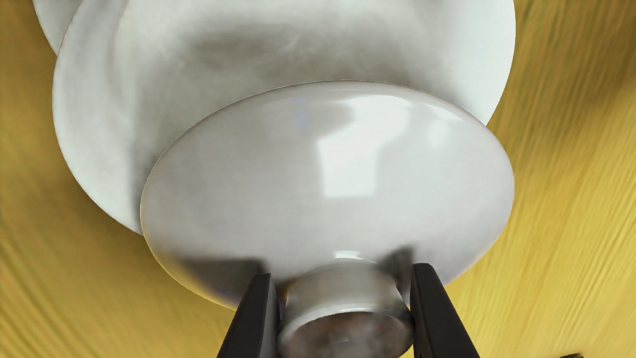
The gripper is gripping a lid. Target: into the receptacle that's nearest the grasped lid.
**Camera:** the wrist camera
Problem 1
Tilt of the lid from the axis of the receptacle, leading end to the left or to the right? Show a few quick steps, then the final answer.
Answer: Leading end at (333, 218)
20 mm back along its center line: (342, 303)
If it were straight, that would be at (366, 297)
The difference has a component of 24.1 px to the left
At about 5.37 px/mm, that's 24.1 / 5.37 = 4.5 mm
Its tail end leans asin(4.5 / 20) = 13° that way, so its leading end points to the right
=> right
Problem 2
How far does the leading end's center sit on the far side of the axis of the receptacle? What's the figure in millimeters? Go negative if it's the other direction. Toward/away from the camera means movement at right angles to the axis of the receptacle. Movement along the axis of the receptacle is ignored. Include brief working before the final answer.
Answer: Leading end at (333, 218), receptacle at (307, 110)
Gap along the axis ≈ 11.4 mm
Pushed straight in, it lands at (317, 180)
Its miss has a component of 67.5 px further from the camera
Scale that way ≈ 3.42 px/mm
Offset = 67.5 / 3.42 = 19.7 mm
=> +19.7
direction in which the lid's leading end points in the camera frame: [-0.13, -0.78, 0.61]
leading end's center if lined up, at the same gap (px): (325, 150)
